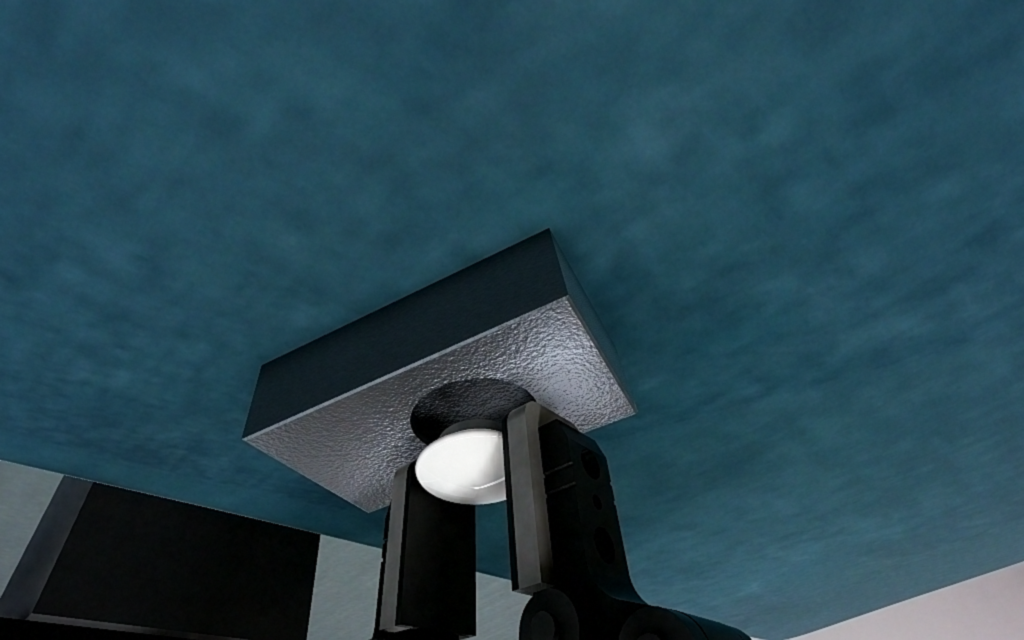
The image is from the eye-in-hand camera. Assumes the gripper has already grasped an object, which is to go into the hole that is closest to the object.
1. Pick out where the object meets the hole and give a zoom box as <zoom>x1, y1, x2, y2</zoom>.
<zoom>340, 310, 600, 570</zoom>
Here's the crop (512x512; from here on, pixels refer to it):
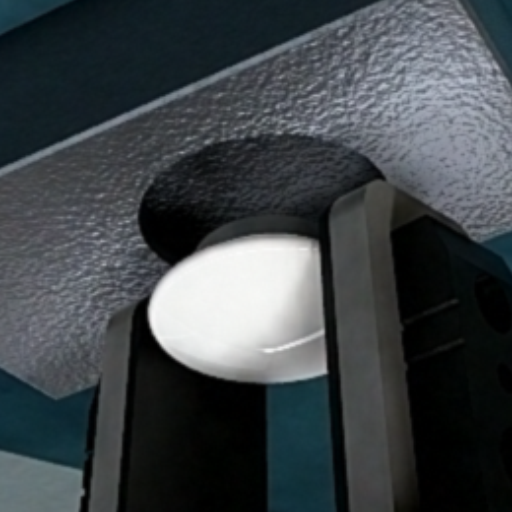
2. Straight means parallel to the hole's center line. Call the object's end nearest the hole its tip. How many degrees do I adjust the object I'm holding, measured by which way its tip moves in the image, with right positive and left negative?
-3°
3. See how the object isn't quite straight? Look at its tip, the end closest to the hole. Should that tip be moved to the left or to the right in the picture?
Left
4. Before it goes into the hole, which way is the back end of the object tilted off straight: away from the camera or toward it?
The back end is tilted 3° toward the camera.
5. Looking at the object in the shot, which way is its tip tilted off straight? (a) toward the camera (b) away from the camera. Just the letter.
b
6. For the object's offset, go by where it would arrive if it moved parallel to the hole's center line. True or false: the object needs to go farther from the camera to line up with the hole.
True
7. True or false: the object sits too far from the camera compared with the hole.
False
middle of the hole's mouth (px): (266, 214)
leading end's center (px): (270, 264)
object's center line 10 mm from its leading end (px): (271, 335)
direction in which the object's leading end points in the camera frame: [-0.06, -0.66, 0.75]
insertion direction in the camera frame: [-0.12, -0.70, 0.71]
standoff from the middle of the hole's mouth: 9 mm
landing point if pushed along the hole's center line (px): (265, 203)
